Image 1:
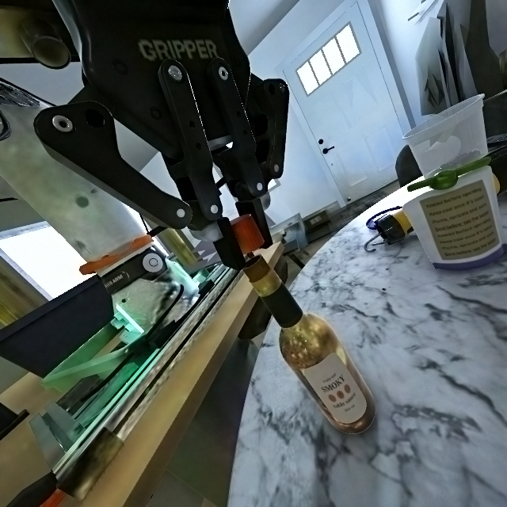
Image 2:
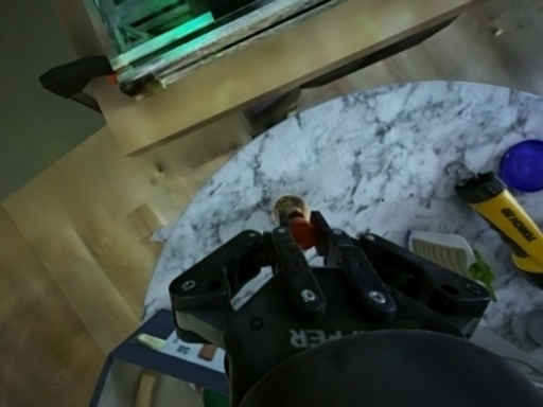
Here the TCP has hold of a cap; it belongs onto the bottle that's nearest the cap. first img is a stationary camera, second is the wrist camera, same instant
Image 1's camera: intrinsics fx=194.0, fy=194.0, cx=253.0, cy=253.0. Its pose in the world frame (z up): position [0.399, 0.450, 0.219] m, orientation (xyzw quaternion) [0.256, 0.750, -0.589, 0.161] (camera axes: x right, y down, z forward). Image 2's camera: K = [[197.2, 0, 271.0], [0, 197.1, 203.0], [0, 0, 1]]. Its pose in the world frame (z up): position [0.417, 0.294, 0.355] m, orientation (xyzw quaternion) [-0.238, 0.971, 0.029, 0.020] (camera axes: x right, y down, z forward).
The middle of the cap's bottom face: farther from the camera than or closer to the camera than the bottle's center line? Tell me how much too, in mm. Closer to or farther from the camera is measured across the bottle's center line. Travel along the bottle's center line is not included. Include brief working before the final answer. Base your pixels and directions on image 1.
Leading end at (249, 247), bottle at (251, 261)
Gap along the axis ≈ 11.0 mm
Pushed straight on, it lands at (257, 259)
Its miss has a component of 1.6 px closer to the camera
Scale that way ≈ 0.39 px/mm
Offset = 1.6 / 0.39 = 4.1 mm
Answer: closer, 4.1 mm

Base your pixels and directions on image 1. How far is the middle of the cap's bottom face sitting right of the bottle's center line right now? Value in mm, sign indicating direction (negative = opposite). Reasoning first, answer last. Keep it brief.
Leading end at (249, 247), bottle at (251, 261)
Gap along the axis ≈ 11.0 mm
Pushed straight on, it lands at (257, 259)
Its miss has a component of 6.1 px right
Scale that way ≈ 1.35 px/mm
Offset = 6.1 / 1.35 = 4.5 mm
Answer: 4.5

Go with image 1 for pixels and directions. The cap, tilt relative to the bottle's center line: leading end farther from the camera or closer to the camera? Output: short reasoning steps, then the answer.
If it were straight, the cap would be seen about 77° from end-on
It's seen about 73° from end-on
Its back end leans 77 - 73 = 4° closer to the camera, so its leading end points farther from the camera
Answer: farther

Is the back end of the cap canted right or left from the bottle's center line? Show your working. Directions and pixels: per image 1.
Leading end at (249, 247)
20 mm back along its center line: (237, 221)
If it were straight, that would be at (233, 224)
The difference has a component of 4.8 px right
At about 1.46 px/mm, that's 4.8 / 1.46 = 3.3 mm
Its back end leans asin(3.3 / 20) = 9° that way, so its leading end points left
Answer: right
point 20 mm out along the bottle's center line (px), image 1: (236, 240)
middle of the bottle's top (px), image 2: (295, 221)
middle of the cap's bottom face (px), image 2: (298, 229)
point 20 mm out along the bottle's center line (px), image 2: (296, 224)
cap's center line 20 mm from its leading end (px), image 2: (302, 238)
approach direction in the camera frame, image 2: [0.05, -0.05, 1.00]
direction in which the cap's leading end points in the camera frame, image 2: [-0.05, -0.20, 0.98]
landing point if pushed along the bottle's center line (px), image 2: (297, 227)
